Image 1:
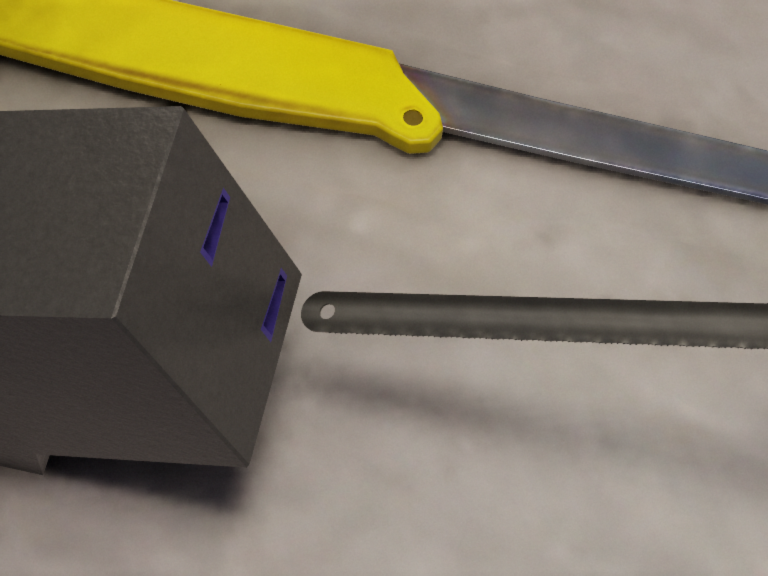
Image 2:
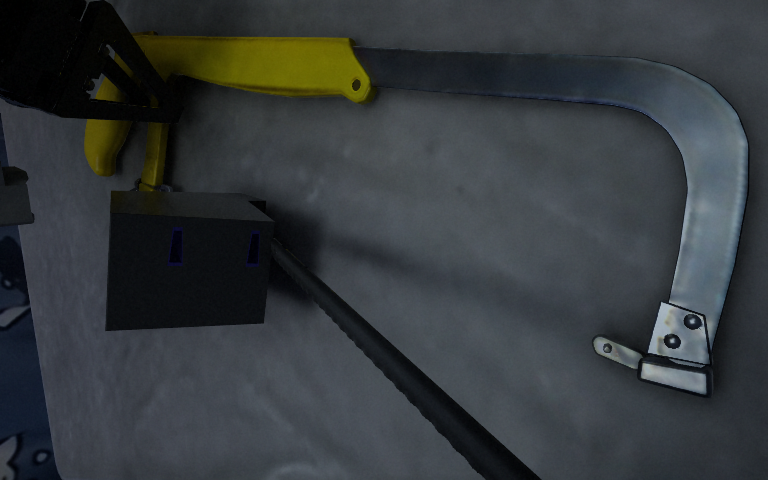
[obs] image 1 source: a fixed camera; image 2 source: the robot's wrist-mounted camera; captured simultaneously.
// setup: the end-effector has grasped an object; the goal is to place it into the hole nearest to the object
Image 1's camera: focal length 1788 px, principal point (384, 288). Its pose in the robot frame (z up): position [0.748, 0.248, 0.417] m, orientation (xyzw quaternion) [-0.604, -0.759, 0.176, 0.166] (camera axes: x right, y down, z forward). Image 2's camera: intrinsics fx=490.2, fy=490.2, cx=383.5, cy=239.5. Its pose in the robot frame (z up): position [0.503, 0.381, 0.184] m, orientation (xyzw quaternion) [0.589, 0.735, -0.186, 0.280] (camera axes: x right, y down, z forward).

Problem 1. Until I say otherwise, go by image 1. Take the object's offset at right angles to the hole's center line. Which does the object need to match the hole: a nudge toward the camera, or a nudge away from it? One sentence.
It needs a nudge toward the camera.
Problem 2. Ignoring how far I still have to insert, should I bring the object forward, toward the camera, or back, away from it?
I should bring it forward.
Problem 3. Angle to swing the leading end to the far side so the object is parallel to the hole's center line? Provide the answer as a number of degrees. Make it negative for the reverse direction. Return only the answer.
0
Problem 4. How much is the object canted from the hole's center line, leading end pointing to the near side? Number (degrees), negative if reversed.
0
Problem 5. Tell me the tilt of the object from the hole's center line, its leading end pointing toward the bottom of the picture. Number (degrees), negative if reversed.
0
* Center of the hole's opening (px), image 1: (275, 304)
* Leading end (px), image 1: (301, 310)
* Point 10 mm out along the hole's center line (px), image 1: (314, 305)
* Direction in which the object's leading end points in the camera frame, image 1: [-0.92, -0.02, 0.40]
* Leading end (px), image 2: (271, 246)
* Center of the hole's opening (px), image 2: (255, 248)
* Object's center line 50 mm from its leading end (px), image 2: (306, 280)
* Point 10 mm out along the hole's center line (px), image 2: (260, 254)
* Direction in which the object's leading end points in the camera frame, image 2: [-0.46, -0.25, 0.85]
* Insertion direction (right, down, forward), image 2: [-0.47, -0.24, 0.85]
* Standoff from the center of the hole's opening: 3.3 mm
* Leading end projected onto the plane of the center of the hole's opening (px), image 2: (269, 244)
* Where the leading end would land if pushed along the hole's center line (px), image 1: (289, 310)
